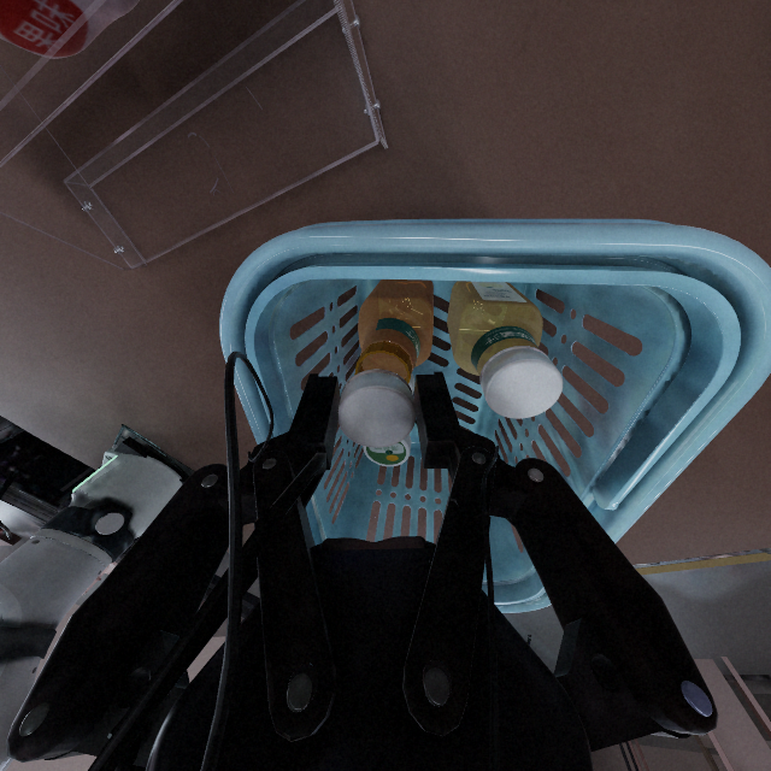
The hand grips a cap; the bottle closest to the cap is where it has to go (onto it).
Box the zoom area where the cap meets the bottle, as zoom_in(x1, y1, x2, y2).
zoom_in(310, 310, 460, 460)
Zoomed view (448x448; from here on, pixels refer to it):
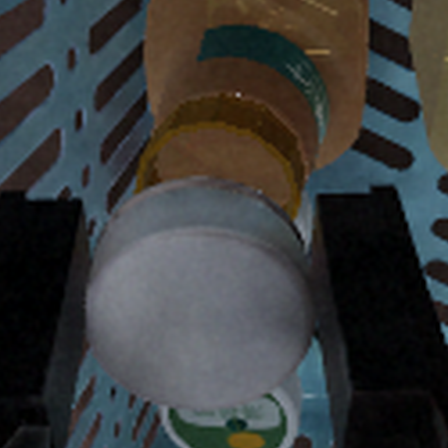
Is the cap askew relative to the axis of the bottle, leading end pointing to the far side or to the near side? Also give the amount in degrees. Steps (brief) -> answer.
If it were straight, the cap would be seen about 38° from end-on
It's seen about 35° from end-on
Its tail end leans 38 - 35 = 3° to the near side, so its leading end points to the far side
Answer: far side, 3°
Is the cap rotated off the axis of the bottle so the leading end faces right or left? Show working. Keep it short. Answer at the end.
Leading end at x=200, y=270
10 mm back along its center line: x=200, y=303
If it were straight, that would be at x=190, y=304
The difference has a component of 9.0 px right
At about 5.84 px/mm, that's 9.0 / 5.84 = 1.5 mm
Its tail end leans asin(1.5 / 10) = 9° that way, so its leading end points left
Answer: left
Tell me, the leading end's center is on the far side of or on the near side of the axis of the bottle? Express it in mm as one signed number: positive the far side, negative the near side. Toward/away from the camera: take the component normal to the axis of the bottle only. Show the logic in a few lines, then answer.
Leading end at x=200, y=270, bottle at x=216, y=198
Gap along the axis ≈ 16.0 mm
Pushed straight on, it lands at x=215, y=223
Its miss has a component of 24.7 px to the far side
Scale that way ≈ 4.24 px/mm
Offset = 24.7 / 4.24 = 5.8 mm
Answer: 5.8
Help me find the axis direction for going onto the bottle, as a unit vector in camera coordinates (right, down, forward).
[0.15, -0.54, 0.83]
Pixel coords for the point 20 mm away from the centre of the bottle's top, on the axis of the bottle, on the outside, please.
x=198, y=256
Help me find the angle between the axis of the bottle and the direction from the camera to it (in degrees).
32°
